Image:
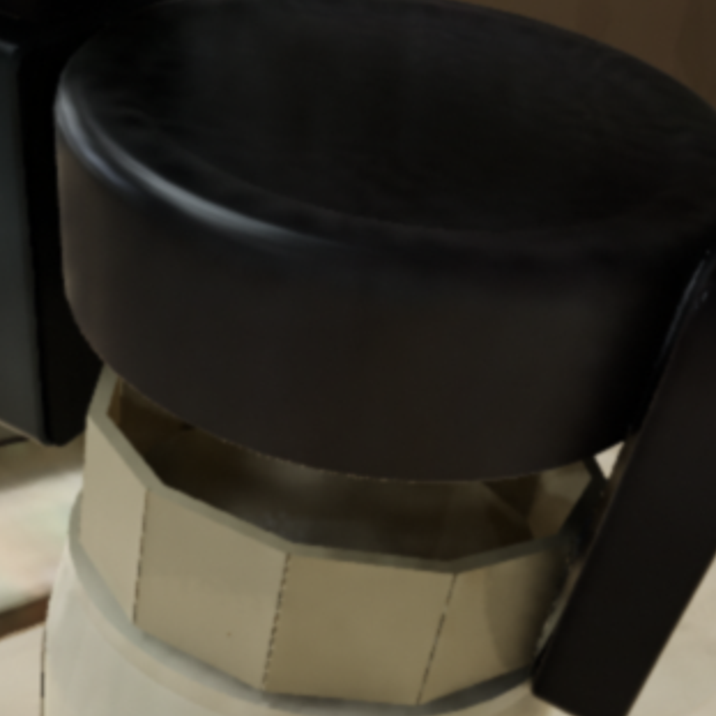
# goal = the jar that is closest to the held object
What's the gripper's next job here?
Swing the held object's upper end 11° away from the camera, pivoting on its leading end. Shift the held object 2.1 mm toward the camera. Then push it straight on.
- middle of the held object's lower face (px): (379, 281)
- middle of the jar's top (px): (350, 416)
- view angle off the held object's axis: 60°
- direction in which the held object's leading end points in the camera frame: [-0.12, 0.76, 0.64]

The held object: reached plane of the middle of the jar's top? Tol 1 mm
no
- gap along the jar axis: 11.2 mm
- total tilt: 11°
